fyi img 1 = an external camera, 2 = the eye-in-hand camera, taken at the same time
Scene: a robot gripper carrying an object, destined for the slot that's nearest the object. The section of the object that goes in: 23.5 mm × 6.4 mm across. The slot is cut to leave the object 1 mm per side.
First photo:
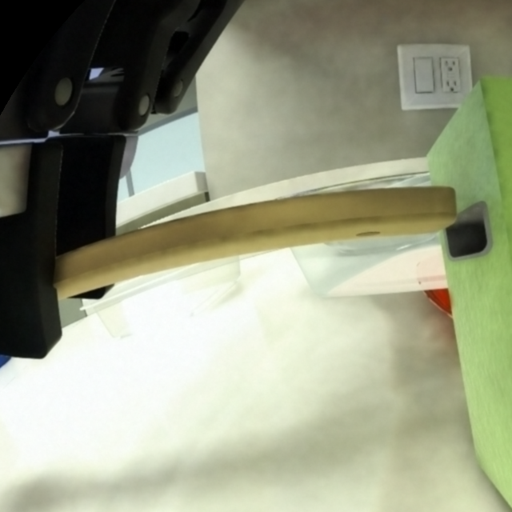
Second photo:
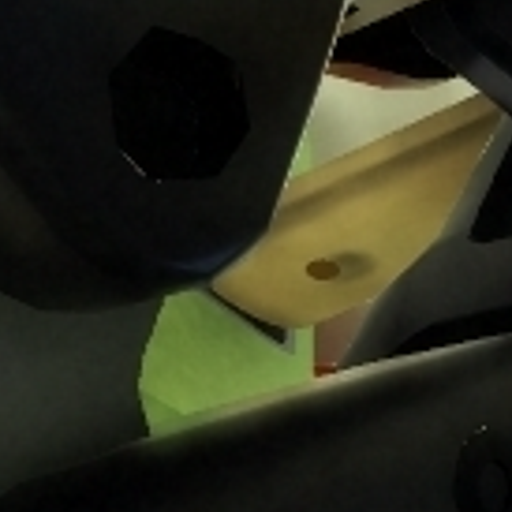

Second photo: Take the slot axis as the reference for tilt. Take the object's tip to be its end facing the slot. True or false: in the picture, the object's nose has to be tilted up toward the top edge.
False
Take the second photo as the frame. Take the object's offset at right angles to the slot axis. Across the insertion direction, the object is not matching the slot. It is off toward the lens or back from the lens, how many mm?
Toward the lens, 6.3 mm.
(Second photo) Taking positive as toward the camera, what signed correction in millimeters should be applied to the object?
-6.3 mm
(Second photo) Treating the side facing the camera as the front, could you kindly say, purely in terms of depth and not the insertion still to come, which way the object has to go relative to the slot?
Toward the back
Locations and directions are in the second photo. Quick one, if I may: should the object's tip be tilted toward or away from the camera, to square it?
Toward
